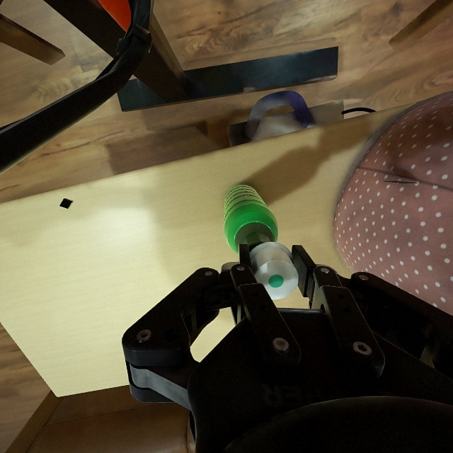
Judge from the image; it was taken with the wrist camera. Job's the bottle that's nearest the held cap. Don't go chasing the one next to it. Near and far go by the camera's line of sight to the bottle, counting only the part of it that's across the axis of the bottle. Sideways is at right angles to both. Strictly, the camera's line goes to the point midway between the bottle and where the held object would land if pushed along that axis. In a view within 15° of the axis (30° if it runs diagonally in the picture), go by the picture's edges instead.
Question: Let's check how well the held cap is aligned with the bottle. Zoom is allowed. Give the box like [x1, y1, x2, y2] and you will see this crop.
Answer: [210, 200, 320, 310]
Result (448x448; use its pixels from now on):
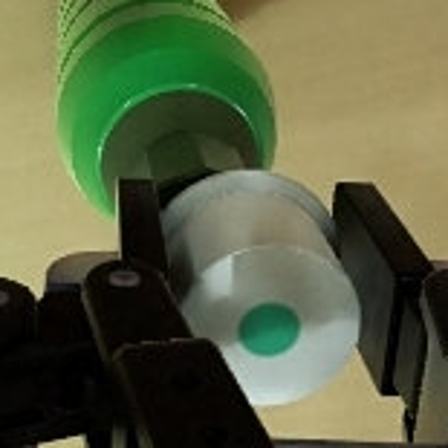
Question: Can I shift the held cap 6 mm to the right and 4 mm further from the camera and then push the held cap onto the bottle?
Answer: Not yet. That move goes the wrong way. Shift the held cap 6 mm to the left and 4 mm further from the camera. Then push it straight on.
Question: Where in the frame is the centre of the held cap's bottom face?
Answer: [241, 257]
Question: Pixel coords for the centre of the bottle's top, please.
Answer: [199, 230]
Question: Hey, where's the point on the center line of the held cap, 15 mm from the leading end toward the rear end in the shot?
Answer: [258, 301]
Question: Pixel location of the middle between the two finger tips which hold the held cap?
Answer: [238, 226]
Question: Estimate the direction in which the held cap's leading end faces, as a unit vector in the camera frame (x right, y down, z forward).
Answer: [-0.01, -0.33, 0.94]
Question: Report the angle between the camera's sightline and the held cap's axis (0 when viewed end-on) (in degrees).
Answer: 31
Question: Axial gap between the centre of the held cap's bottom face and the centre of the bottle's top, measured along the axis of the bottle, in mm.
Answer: 22 mm
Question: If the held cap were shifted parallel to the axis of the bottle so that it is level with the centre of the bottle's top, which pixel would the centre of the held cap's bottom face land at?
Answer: [219, 204]
